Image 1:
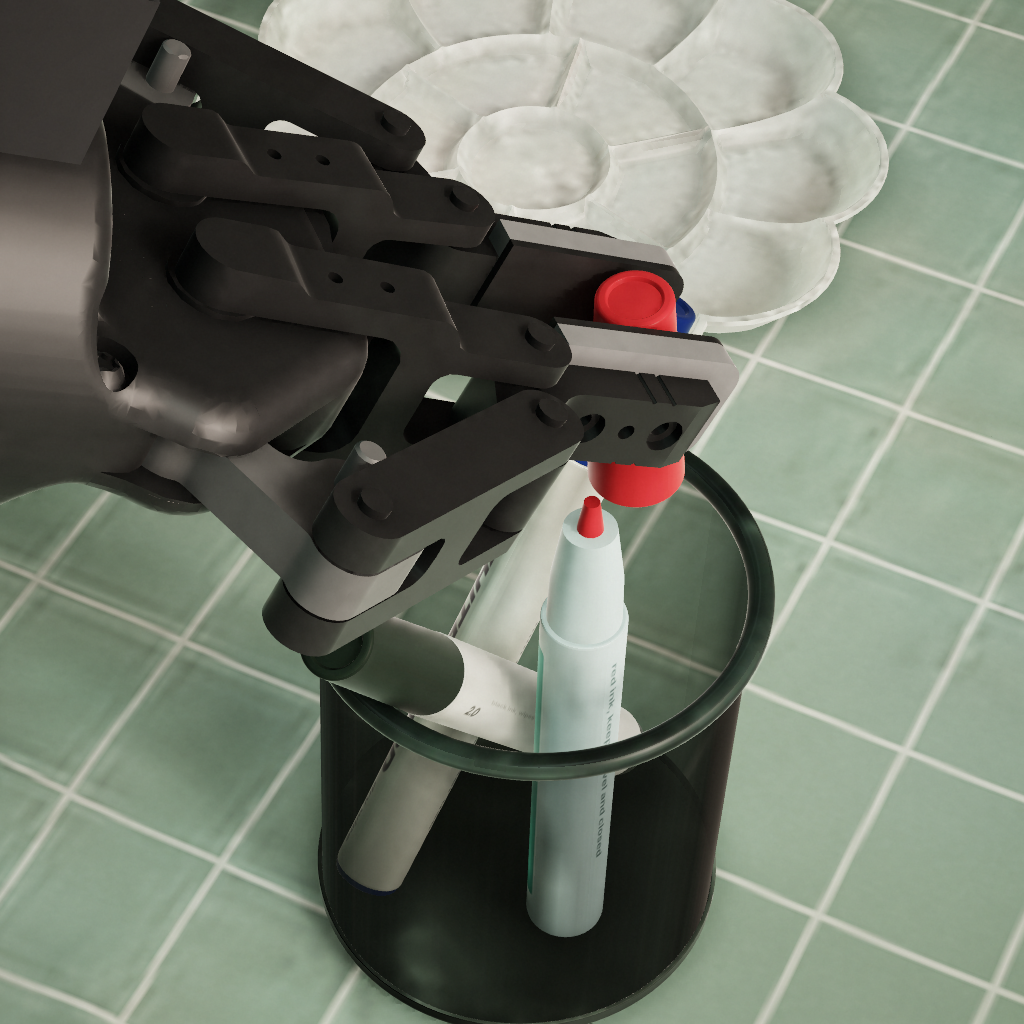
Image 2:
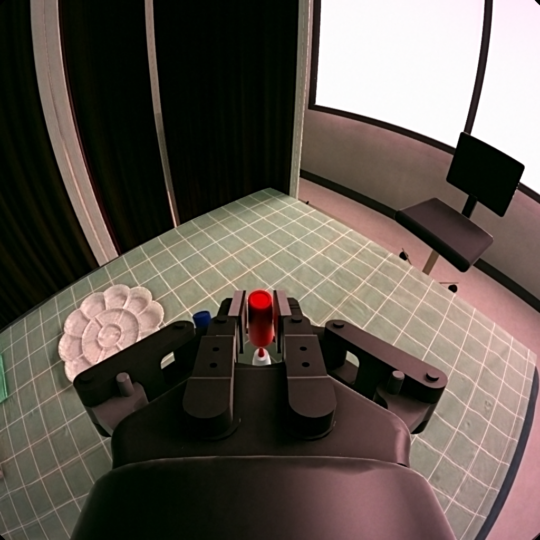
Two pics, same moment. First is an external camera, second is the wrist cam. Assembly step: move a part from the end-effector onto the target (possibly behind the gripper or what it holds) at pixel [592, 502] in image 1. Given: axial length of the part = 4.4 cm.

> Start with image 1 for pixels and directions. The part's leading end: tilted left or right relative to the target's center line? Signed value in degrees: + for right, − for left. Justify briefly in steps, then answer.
Leading end at (636, 470)
30 mm back along its center line: (635, 355)
If it were straight, that would be at (646, 351)
The difference has a component of 10.8 px left
At about 5.93 px/mm, that's 10.8 / 5.93 = 1.8 mm
Its tail end leans asin(1.8 / 30) = 3° that way, so its leading end points right
Answer: +3
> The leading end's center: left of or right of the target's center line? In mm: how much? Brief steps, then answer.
Leading end at (636, 470), target at (592, 502)
Gap along the axis ≈ 5.1 mm
Pushed straight on, it lands at (634, 489)
Its miss has a component of 41.3 px right
Scale that way ≈ 5.64 px/mm
Offset = 41.3 / 5.64 = 7.3 mm
Answer: 7.3 mm right
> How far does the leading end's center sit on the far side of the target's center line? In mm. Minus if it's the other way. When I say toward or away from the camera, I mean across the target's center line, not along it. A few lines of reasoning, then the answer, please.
Image 1: leading end at (636, 470), target at (592, 502)
Image 2: leading end at (260, 335), target at (261, 349)
Let g be the gap along the axis, d the offset away from image 1's camera, and s the offset to the right in image 1
s ≈ 7.3 mm
In image 1 it looks 6.1 mm out along the axis: 0.66 g + 0.75 d - 0.01 s = 6.1
In image 2 it looks 0.0 mm across the axis (right is positive): -0.89 d + 0.46 s = 0.0
Solving: g = 5.1 mm, d = 3.8 mm
Answer: +3.8
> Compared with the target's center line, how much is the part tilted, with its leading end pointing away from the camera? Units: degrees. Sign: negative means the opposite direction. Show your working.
If it were straight, the part would be seen about 42° from end-on
It's seen about 40° from end-on
Its tail end leans 42 - 40 = 2° towards the camera, so its leading end points away from the camera
Answer: +2
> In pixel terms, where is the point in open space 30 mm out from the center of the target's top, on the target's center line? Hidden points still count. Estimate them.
(600, 384)
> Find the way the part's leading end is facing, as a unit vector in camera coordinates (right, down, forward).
[0.04, 0.64, 0.77]
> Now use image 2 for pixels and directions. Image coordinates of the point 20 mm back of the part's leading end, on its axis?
(260, 321)
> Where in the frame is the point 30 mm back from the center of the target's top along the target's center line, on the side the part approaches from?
(260, 326)
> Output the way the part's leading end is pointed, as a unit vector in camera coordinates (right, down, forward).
[-0.02, 0.66, 0.75]
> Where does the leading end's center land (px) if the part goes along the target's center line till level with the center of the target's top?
(260, 339)
